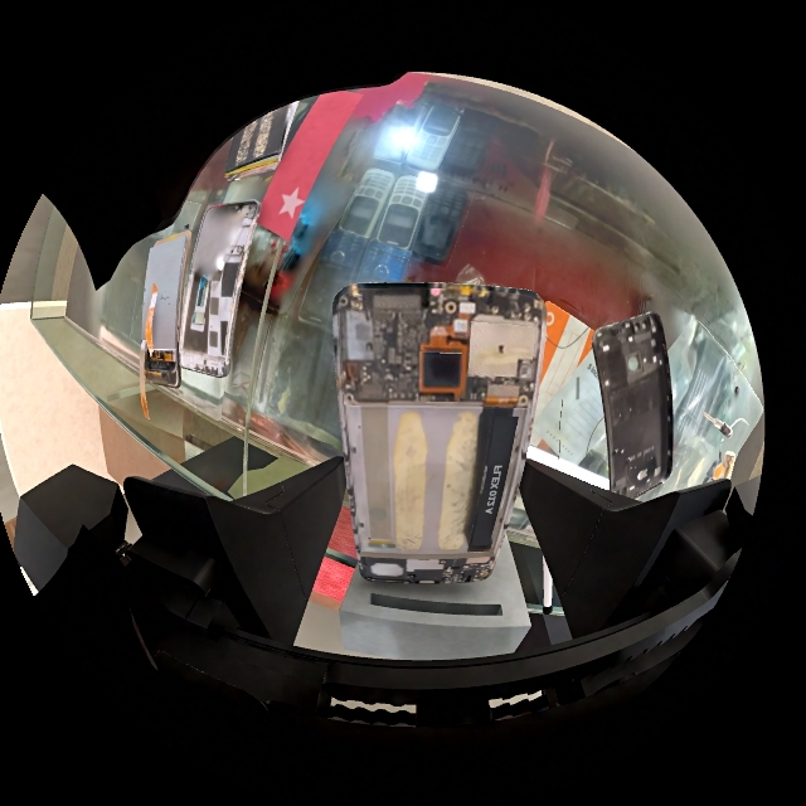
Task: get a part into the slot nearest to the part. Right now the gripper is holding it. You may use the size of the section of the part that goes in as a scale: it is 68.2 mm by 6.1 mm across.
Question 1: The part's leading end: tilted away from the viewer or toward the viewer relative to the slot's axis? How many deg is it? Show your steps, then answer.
Leading end at [425, 579]
50 mm back along its center line: [431, 513]
If it were straight, that would be at [438, 504]
The difference has a component of 9.5 px toward the viewer
At about 1.24 px/mm, that's 9.5 / 1.24 = 7.7 mm
Its back end leans asin(7.7 / 50) = 9° that way, so its leading end points away from the viewer
So: 9 degrees away

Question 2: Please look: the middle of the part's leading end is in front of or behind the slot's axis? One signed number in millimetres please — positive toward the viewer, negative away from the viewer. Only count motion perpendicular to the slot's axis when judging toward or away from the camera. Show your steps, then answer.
Leading end at [425, 579], slot at [436, 607]
Gap along the axis ≈ 8.3 mm
Pushed straight in, it lands at [423, 589]
Its miss has a component of 15.7 px away from the viewer
Scale that way ≈ 1.36 px/mm
Offset = 15.7 / 1.36 = 11.5 mm
So: -11.5

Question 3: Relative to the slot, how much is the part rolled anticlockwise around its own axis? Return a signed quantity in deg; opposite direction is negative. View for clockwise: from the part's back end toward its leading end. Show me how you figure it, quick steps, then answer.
Across its leading end, its midline runs from [368, 577] to [481, 577]
Matched to the slot, that would run from [368, 573] to [482, 581]
So it's rolled about 5° anticlockwise
So: 5

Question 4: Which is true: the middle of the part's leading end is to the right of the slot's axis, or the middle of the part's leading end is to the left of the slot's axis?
left

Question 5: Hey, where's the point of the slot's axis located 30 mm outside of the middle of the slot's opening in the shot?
[445, 569]

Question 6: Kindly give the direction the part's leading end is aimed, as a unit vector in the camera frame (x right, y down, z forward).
[0.00, 0.94, 0.35]

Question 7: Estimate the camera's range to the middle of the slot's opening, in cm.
16.1 cm
